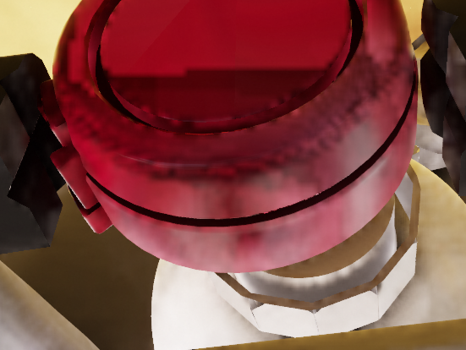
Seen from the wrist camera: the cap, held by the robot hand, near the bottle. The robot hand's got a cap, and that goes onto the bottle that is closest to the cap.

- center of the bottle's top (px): (301, 192)
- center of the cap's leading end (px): (240, 124)
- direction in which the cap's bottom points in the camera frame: [0.15, 0.64, 0.76]
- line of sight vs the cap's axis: 40 degrees
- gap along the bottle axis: 26.0 mm
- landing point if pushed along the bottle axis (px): (269, 220)
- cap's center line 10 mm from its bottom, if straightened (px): (225, 74)
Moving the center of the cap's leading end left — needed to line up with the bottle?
no
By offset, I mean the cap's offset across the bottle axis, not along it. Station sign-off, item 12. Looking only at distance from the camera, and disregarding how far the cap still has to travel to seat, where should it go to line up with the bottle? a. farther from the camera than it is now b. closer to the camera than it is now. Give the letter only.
a
